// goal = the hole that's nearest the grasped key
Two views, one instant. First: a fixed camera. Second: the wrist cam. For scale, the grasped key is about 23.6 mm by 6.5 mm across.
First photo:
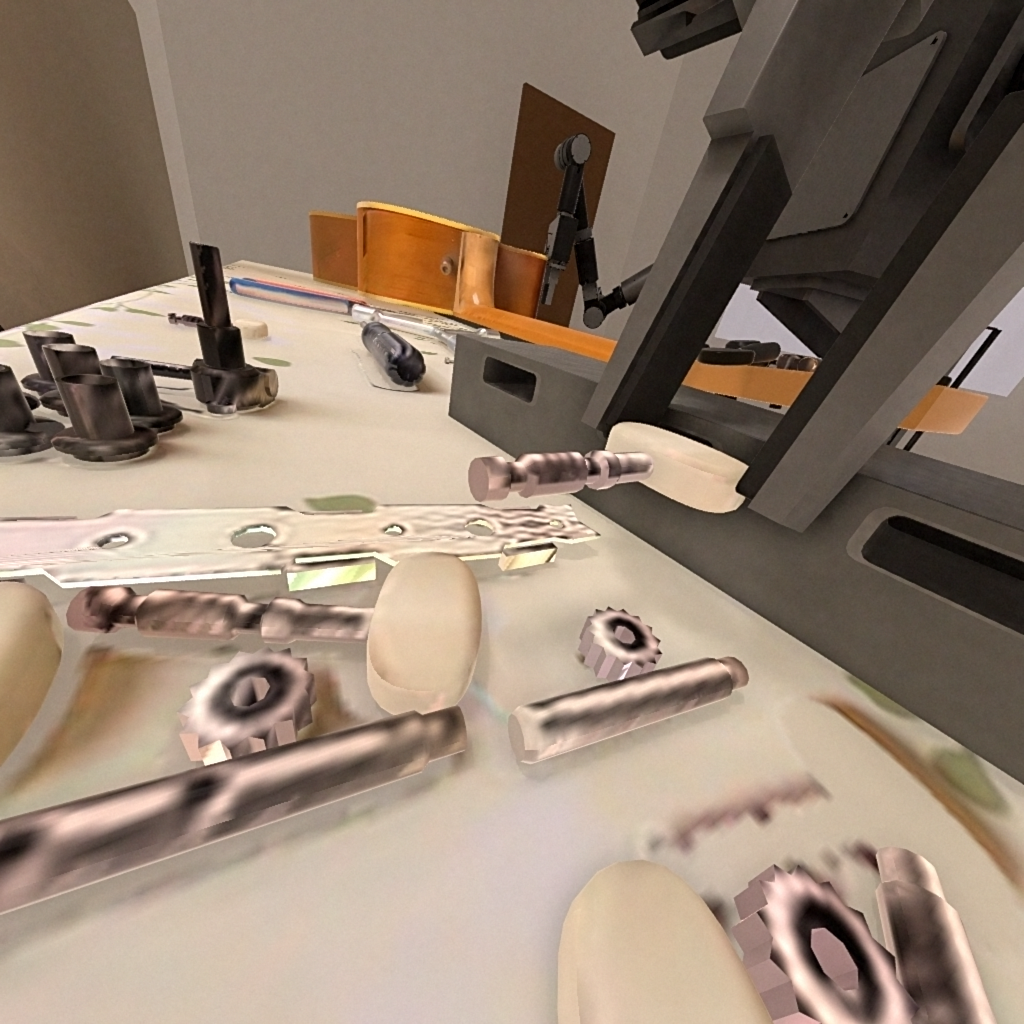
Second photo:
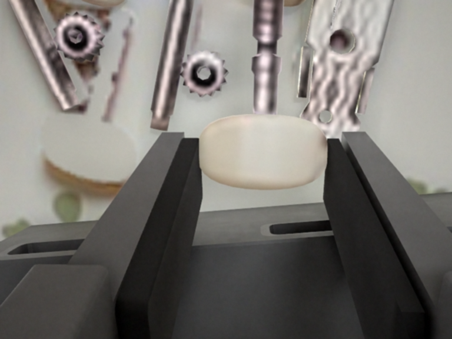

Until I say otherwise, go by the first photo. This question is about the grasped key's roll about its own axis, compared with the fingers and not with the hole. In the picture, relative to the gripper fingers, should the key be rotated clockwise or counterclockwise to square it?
It should be rotated clockwise.
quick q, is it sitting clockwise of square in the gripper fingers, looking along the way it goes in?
no
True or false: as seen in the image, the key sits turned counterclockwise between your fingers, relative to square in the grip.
True
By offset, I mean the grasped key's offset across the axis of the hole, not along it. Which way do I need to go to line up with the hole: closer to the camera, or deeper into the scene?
Deeper into the scene.
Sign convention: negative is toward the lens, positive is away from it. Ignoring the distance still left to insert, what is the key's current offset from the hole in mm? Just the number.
-12.7
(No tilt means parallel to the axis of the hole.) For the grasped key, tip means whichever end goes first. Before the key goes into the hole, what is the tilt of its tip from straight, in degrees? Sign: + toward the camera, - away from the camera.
+6°
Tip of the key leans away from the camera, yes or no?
No
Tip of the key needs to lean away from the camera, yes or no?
Yes
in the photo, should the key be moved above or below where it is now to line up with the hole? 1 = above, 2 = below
1
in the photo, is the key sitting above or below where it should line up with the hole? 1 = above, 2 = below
2
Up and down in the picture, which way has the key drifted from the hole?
Down
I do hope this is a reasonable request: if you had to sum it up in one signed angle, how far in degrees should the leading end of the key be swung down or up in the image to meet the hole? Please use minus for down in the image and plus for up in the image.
+3°
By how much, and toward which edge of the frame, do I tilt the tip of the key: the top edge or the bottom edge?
3° toward the top edge
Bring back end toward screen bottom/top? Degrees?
Toward screen bottom, 3°
